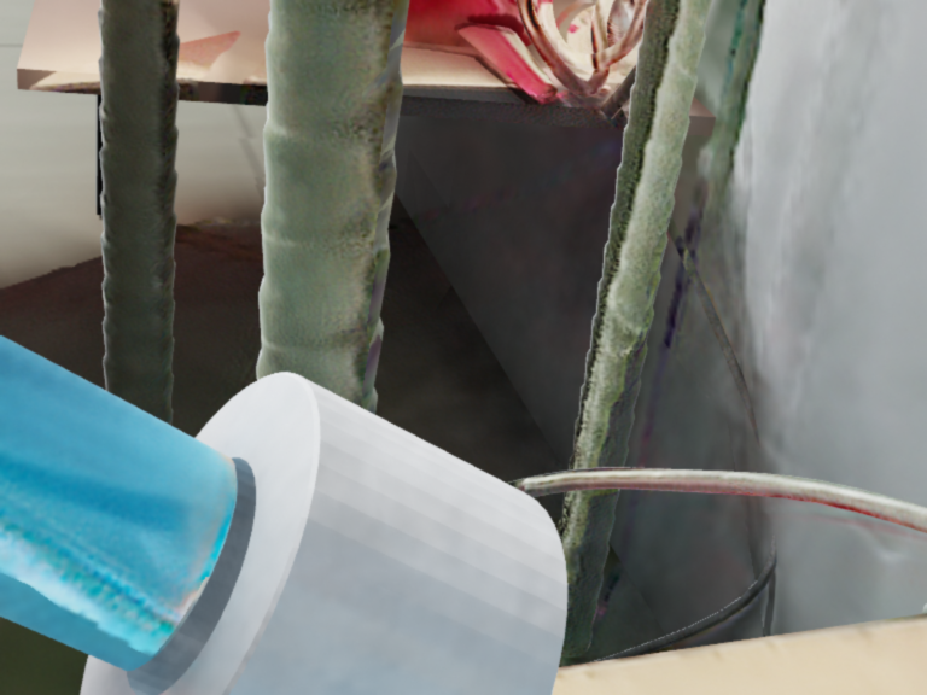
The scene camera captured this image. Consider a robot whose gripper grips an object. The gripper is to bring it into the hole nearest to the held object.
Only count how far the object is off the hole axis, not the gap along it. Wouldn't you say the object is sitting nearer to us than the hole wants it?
No
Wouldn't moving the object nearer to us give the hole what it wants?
Yes
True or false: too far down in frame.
False
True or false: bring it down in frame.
True
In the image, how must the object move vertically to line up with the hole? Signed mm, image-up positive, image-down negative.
-1.2 mm
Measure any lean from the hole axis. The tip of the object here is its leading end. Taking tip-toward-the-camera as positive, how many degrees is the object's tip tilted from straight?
3 degrees
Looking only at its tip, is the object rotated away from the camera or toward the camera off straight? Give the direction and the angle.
Toward the camera, 3°
